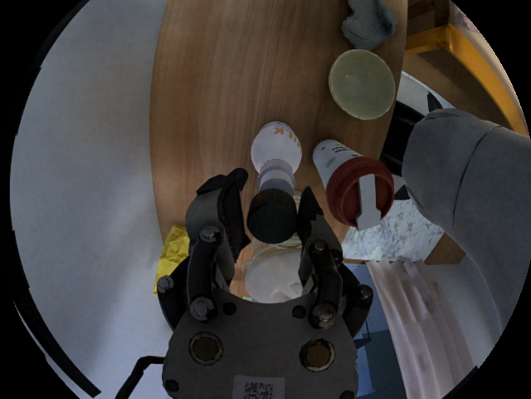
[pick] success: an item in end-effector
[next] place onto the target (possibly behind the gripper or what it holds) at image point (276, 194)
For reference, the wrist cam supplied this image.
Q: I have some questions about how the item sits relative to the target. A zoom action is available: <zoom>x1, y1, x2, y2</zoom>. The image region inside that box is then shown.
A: <zoom>220, 150, 320, 250</zoom>
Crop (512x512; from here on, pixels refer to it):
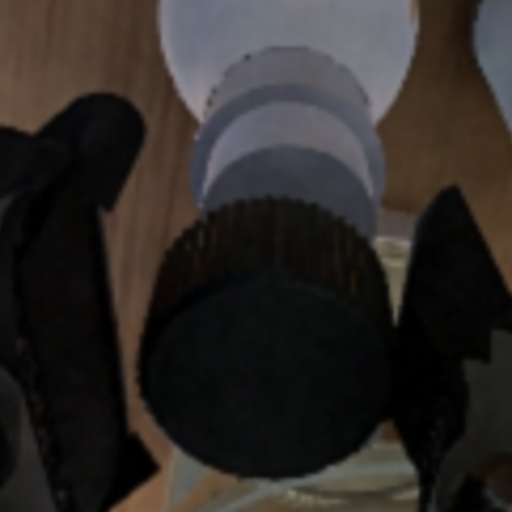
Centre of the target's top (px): (287, 227)
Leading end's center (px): (271, 301)
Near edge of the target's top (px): (289, 144)
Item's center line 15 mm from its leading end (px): (269, 367)
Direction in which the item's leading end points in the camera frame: [0.05, -0.48, 0.87]
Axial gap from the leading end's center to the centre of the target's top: 15.8 mm
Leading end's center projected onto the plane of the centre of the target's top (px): (273, 244)
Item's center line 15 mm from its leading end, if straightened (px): (269, 367)
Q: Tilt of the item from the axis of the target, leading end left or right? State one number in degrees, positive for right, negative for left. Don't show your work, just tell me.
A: 0
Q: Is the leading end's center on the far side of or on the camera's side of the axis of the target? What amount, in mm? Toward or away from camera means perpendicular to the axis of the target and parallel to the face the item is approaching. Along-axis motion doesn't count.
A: Far side, 2.9 mm
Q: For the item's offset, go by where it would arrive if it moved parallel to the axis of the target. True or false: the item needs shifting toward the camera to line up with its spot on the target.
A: True
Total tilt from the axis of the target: 0°
